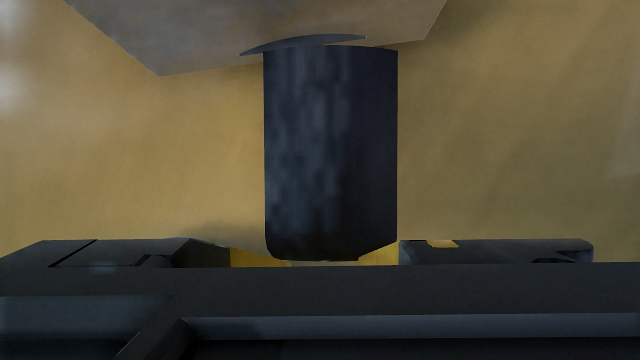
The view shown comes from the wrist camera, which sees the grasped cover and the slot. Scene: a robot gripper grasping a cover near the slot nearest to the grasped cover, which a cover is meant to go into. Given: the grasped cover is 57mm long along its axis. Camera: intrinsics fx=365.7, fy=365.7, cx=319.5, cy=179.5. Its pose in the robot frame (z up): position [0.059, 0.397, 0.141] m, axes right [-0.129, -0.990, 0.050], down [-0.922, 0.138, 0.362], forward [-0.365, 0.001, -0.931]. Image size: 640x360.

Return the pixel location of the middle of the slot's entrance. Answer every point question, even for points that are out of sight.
(302, 41)
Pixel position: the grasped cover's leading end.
(330, 48)
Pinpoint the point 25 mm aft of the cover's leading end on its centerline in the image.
(330, 143)
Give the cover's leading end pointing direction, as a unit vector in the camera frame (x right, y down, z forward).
[0.00, -1.00, -0.05]
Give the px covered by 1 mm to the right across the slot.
3.6
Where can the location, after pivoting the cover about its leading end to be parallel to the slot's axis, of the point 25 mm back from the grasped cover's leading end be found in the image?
(344, 140)
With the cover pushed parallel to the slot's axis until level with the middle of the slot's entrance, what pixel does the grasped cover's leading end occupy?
(327, 28)
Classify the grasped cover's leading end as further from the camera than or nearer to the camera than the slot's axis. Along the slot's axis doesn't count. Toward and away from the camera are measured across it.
nearer
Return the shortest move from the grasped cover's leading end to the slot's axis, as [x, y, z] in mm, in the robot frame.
[-2.4, 7.2, -4.9]
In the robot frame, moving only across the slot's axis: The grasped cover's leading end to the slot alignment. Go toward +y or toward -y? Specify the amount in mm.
+y, 7.2 mm
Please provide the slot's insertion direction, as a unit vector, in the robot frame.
[0.90, 0.00, -0.44]
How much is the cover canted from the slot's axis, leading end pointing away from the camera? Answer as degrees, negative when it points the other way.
-7
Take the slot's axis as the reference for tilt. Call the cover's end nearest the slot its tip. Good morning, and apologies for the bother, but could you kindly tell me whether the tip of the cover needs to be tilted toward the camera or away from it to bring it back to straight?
Away
